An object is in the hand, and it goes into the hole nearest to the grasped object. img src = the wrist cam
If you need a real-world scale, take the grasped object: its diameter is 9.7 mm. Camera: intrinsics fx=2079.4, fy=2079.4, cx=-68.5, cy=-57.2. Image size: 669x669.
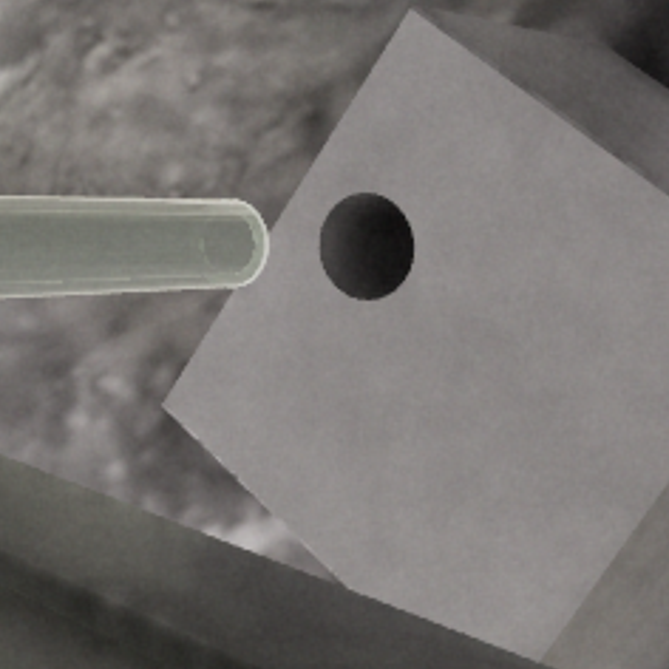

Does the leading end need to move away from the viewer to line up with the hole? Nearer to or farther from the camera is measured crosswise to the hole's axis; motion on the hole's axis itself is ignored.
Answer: No

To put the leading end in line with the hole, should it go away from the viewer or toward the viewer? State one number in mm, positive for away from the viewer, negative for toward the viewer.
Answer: -8
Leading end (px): (230, 242)
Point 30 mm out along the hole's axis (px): (222, 241)
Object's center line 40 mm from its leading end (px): (12, 246)
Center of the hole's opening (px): (366, 246)
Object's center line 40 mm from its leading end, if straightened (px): (5, 236)
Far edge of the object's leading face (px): (193, 241)
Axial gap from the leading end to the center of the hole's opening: 16 mm

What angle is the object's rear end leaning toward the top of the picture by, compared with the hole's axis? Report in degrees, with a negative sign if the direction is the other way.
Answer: -1
